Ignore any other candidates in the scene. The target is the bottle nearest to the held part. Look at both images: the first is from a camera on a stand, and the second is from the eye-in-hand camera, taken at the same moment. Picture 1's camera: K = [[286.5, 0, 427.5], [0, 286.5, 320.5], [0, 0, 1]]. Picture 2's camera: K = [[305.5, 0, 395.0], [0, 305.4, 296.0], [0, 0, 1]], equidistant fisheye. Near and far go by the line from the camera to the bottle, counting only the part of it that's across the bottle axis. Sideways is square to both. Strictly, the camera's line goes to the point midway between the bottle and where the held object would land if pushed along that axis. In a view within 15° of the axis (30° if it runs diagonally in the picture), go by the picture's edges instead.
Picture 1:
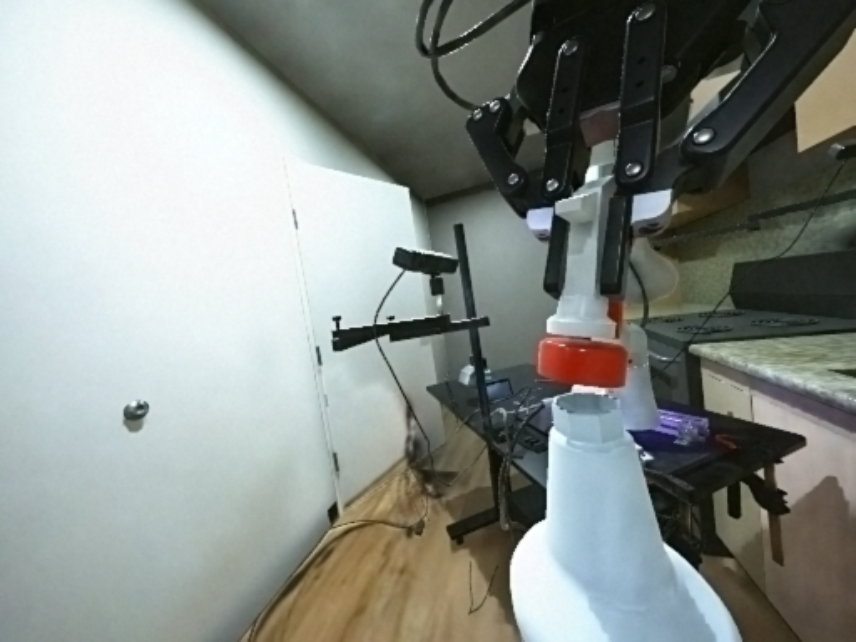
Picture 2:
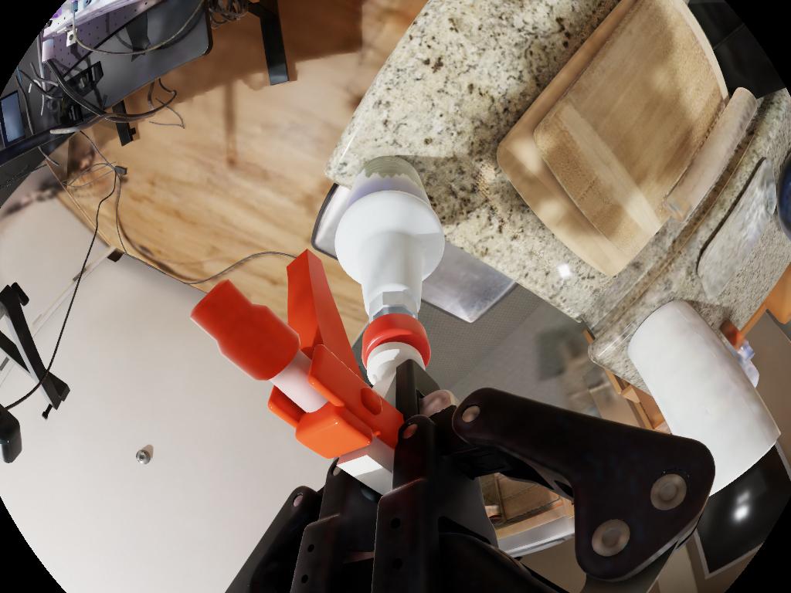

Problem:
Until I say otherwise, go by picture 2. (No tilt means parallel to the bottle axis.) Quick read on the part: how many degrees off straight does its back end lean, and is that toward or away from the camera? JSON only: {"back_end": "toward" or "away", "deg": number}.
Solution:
{"back_end": "toward", "deg": 11}
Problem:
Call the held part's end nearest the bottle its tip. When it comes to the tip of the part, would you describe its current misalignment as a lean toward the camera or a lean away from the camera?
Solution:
Away
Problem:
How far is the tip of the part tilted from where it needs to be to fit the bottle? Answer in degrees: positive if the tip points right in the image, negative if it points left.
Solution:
-2°
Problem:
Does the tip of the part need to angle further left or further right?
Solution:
Further right
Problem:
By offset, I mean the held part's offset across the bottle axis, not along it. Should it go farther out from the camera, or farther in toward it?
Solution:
Farther in toward the camera, 1.9 mm.
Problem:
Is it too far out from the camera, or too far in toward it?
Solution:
Too far out from the camera, 1.9 mm.
